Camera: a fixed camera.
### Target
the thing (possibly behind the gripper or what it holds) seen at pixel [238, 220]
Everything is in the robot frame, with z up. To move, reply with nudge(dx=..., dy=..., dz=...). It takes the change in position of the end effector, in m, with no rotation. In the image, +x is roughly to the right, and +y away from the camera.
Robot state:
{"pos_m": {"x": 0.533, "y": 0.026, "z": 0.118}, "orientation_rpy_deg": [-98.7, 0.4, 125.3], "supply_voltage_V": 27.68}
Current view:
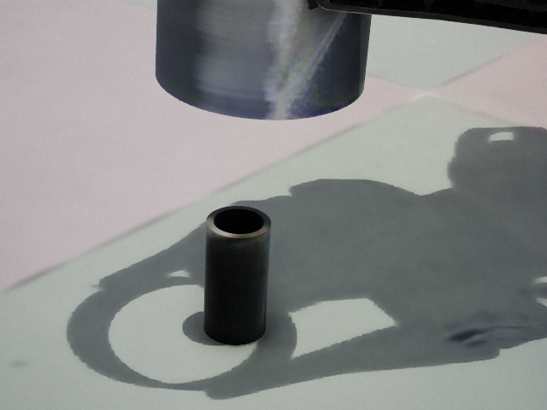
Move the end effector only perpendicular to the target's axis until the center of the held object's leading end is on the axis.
nudge(dx=-0.004, dy=0.003, dz=0.000)
